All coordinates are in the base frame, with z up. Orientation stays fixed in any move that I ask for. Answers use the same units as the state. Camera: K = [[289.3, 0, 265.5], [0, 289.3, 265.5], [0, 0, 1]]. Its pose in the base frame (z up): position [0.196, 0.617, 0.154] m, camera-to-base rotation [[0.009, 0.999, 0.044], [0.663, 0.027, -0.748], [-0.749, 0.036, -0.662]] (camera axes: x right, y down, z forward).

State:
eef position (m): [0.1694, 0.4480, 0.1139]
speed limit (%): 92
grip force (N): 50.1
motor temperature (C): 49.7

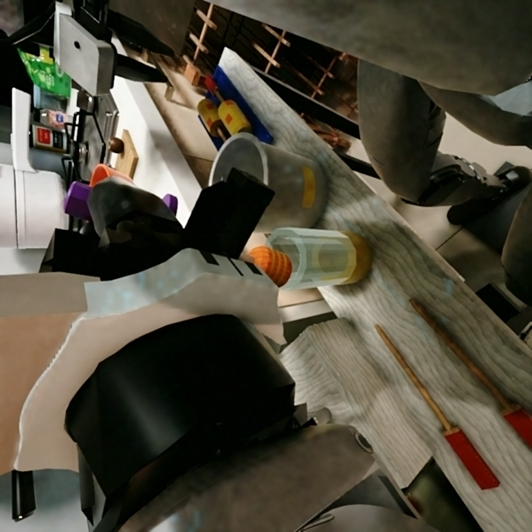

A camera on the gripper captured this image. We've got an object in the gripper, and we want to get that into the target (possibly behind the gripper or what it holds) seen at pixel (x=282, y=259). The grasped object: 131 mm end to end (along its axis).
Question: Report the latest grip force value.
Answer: 50.1 N

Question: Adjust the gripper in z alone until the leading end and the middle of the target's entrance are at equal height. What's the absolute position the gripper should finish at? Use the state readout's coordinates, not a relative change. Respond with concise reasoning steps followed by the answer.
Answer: Now at [0.1694, 0.4480, 0.1139]
Move by [0.0000, 0.0000, -0.0064]
x: 0.1694 + 0.0000 = 0.1694
y: 0.4480 + 0.0000 = 0.4480
z: 0.1139 - 0.0064 = 0.1075
=> [0.1694, 0.4480, 0.1075]

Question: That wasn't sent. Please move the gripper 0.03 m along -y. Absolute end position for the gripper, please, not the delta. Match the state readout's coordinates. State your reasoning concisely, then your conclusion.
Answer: Now at [0.1694, 0.4480, 0.1139]
Move by [0.0000, -0.0300, 0.0000]
x: 0.1694 + 0.0000 = 0.1694
y: 0.4480 - 0.0300 = 0.4180
z: 0.1139 + 0.0000 = 0.1139
=> [0.1694, 0.4180, 0.1139]
